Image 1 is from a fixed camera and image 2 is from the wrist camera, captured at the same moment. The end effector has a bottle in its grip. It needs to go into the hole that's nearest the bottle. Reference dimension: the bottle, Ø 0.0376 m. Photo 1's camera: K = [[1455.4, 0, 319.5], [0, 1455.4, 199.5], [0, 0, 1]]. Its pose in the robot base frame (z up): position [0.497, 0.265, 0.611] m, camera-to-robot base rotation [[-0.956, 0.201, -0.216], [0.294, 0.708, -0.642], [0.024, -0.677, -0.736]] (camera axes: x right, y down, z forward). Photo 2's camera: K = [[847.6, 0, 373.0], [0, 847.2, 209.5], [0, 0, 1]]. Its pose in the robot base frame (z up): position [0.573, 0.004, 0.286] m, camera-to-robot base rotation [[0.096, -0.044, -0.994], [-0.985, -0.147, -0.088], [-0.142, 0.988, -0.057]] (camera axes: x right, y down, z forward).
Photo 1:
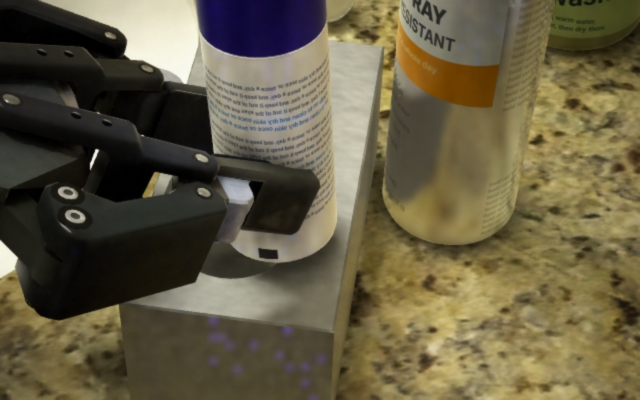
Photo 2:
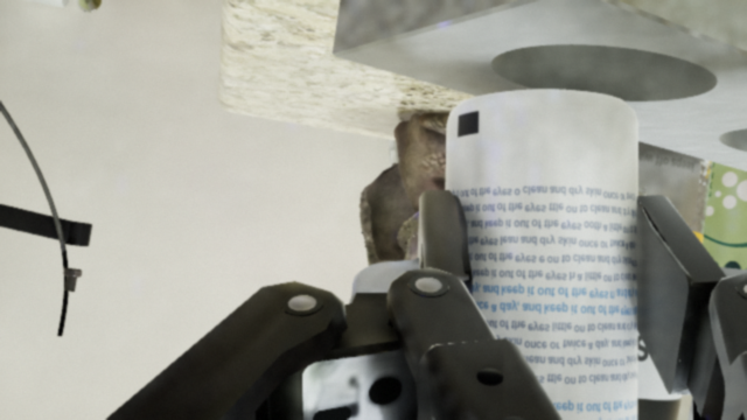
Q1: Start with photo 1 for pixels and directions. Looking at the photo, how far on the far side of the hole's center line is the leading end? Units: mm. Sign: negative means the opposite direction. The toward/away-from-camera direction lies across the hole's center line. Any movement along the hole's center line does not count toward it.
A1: -2
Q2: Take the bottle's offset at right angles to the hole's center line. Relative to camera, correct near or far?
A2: Far
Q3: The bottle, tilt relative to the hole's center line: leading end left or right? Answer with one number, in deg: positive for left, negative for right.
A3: -4
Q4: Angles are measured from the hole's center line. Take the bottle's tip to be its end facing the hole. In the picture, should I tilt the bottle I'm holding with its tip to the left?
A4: Yes
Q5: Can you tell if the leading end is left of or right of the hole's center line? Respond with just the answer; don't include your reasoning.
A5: right
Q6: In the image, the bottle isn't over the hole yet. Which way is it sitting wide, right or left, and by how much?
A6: Right, 16 mm
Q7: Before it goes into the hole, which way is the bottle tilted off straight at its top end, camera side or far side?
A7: Far side
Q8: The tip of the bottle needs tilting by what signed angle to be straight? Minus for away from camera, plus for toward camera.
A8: -6°
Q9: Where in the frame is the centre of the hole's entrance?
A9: [232, 231]
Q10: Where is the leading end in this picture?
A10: [280, 228]
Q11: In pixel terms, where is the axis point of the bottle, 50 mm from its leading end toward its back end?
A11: [270, 109]
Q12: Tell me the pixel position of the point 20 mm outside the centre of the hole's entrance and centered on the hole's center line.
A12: [231, 190]
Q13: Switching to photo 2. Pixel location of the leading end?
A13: [540, 105]
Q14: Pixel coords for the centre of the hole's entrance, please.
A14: [600, 76]
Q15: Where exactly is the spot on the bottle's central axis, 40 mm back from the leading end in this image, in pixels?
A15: [538, 305]
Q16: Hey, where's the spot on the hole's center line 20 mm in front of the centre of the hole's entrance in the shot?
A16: [586, 182]
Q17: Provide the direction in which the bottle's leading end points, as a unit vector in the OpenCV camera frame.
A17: [0.03, -1.00, 0.08]
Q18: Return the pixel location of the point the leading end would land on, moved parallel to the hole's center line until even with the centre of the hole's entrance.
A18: [543, 85]
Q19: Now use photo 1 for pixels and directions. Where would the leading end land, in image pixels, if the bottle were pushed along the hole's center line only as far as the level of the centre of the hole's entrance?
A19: [280, 236]
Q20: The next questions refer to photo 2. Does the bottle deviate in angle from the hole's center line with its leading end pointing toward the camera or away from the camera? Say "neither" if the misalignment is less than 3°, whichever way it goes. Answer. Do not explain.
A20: neither
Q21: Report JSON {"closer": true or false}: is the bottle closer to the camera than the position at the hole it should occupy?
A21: {"closer": false}
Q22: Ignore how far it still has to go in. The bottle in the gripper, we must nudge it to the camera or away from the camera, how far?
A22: To the camera, 12 mm.
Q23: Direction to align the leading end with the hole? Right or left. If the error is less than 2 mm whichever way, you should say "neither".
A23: right
